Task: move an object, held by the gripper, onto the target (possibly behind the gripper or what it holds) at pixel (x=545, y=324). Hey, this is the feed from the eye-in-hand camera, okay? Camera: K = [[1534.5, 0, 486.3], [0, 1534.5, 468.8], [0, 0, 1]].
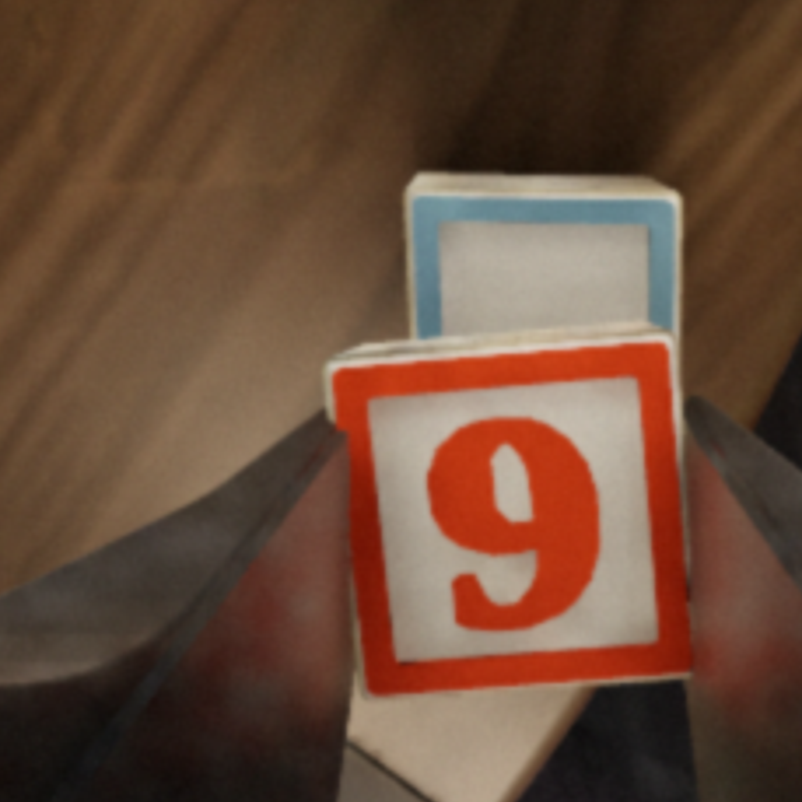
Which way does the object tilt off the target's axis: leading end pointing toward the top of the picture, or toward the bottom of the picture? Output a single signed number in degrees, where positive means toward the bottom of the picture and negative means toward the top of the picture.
6.9
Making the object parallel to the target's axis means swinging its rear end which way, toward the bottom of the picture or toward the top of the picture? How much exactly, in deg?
Down, 6.9°
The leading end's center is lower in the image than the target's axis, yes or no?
Yes
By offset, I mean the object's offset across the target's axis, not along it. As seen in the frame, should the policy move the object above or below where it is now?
Above
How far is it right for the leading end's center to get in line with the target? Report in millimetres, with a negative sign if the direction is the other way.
2.9
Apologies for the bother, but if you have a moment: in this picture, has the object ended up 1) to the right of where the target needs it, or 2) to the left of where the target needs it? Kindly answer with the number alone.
2
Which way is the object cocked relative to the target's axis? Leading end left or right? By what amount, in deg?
Right, 0.6°
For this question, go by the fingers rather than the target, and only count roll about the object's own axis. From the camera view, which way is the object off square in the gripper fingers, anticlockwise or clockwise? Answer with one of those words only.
anticlockwise
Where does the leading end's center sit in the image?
[517, 478]
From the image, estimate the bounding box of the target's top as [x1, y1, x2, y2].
[411, 195, 682, 447]
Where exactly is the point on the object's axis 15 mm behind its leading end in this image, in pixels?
[515, 505]
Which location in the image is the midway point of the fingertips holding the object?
[509, 428]
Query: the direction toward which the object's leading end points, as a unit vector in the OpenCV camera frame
[0.03, -0.16, 0.99]
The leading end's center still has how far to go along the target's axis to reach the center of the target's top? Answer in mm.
Unclear from nearly end-on: probably 6 to 24 mm. A look from the side would help.
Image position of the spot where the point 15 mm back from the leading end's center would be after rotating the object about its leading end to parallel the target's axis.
[517, 524]
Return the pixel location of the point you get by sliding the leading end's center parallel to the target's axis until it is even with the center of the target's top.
[517, 440]
